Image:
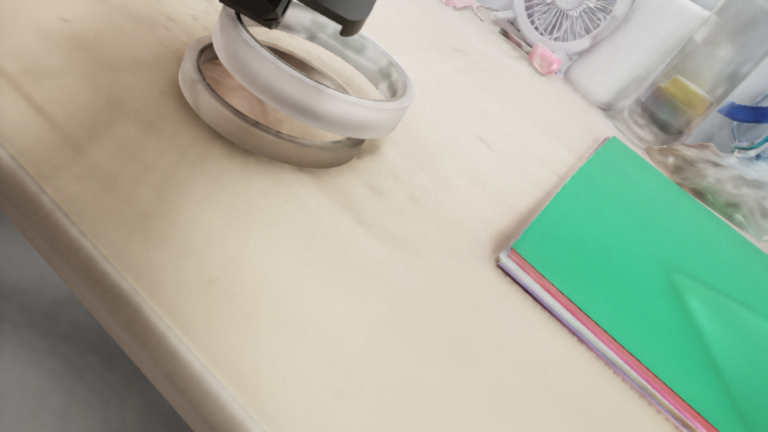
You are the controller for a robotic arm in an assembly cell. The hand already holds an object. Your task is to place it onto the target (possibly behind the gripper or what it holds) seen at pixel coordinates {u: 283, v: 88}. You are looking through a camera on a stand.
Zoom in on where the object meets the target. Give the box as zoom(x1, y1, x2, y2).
zoom(100, 0, 460, 360)
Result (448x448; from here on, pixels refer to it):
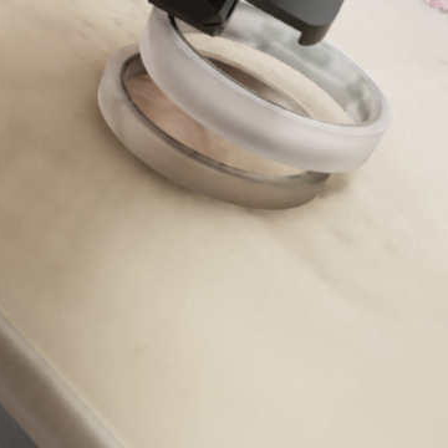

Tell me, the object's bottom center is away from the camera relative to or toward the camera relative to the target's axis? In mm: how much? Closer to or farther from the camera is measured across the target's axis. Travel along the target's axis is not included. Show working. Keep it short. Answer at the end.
Bottom at (263, 94), target at (228, 109)
Gap along the axis ≈ 5.8 mm
Pushed straight on, it lands at (257, 107)
Its miss has a component of 15.1 px away from the camera
Scale that way ≈ 1.17 px/mm
Offset = 15.1 / 1.17 = 12.9 mm
Answer: 12.9 mm away

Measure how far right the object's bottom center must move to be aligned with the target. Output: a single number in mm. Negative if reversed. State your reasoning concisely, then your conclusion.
Bottom at (263, 94), target at (228, 109)
Gap along the axis ≈ 5.8 mm
Pushed straight on, it lands at (257, 107)
Its miss has a component of 24.8 px right
Scale that way ≈ 2.78 px/mm
Offset = 24.8 / 2.78 = 8.9 mm
Answer: -8.9

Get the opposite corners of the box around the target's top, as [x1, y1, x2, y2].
[105, 41, 336, 187]

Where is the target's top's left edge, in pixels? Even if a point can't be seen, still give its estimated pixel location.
(112, 52)

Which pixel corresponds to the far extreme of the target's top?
(249, 68)

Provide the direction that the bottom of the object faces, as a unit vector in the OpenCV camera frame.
[-0.47, 0.71, 0.53]

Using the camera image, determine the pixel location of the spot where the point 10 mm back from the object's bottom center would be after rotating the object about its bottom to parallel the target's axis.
(273, 71)

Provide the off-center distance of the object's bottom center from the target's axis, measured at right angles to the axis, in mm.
15.6
